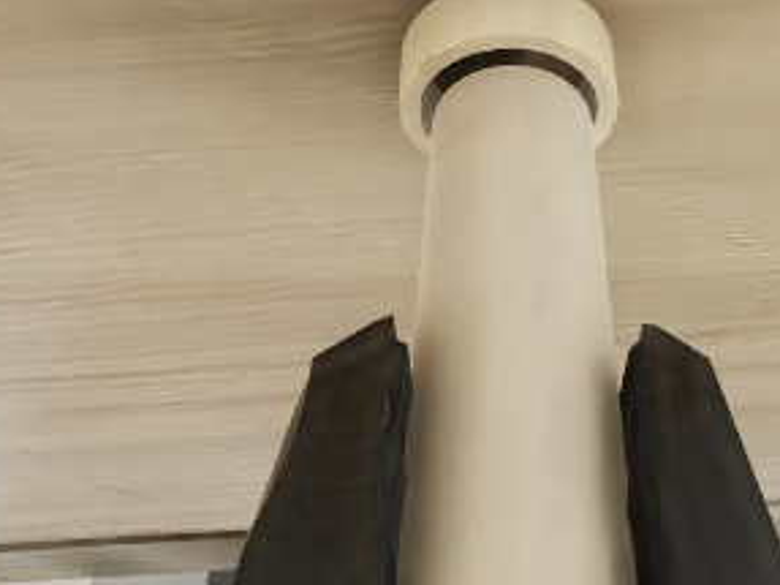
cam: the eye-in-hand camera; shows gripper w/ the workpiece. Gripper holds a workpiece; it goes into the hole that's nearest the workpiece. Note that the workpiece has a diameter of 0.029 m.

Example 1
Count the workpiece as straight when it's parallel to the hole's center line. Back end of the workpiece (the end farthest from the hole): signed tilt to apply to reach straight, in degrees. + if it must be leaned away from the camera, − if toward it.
7.5°
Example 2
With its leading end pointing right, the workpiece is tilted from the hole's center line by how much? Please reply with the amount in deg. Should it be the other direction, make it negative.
0.9
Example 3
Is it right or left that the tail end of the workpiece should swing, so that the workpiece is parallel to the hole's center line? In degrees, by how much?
Right, 0.9°
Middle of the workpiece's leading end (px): [512, 126]
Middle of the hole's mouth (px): [508, 111]
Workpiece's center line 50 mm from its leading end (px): [514, 360]
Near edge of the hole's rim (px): [506, 49]
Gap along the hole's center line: 3 mm
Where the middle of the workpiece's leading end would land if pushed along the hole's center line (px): [511, 112]
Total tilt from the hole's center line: 7.6°
